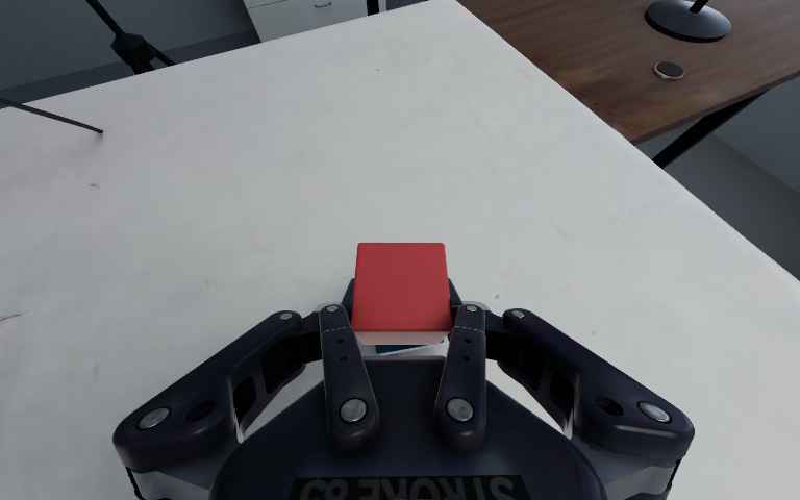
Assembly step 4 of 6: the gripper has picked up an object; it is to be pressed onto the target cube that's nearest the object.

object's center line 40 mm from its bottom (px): (401, 288)
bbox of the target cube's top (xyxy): [368, 276, 445, 354]
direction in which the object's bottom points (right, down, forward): [-0.01, 0.48, 0.88]
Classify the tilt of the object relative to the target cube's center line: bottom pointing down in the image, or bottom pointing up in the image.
down
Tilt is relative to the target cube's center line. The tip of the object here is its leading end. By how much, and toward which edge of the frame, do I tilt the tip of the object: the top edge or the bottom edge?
4° toward the top edge
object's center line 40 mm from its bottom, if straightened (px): (400, 292)
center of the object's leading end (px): (400, 307)
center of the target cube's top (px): (404, 312)
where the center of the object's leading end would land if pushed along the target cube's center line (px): (400, 311)
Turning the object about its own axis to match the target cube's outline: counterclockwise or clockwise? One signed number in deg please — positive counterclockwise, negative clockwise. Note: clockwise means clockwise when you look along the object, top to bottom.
9
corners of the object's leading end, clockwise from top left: (367, 275), (433, 275), (438, 344), (362, 344)
